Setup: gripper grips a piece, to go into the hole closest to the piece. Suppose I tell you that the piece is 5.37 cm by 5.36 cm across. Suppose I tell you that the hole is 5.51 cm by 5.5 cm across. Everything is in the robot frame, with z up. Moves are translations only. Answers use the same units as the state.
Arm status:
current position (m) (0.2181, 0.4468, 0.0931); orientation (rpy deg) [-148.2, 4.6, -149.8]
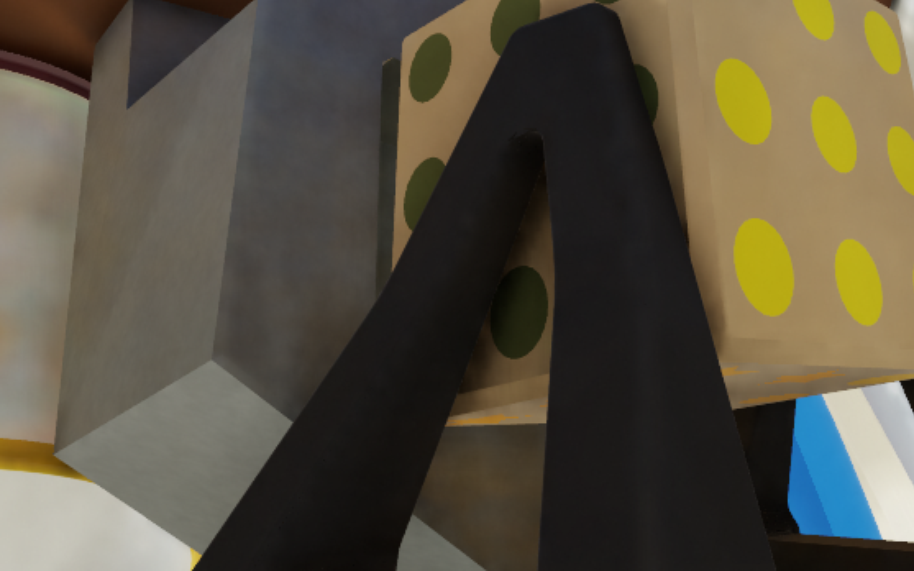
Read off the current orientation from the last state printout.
[-148.2, 4.6, -149.8]
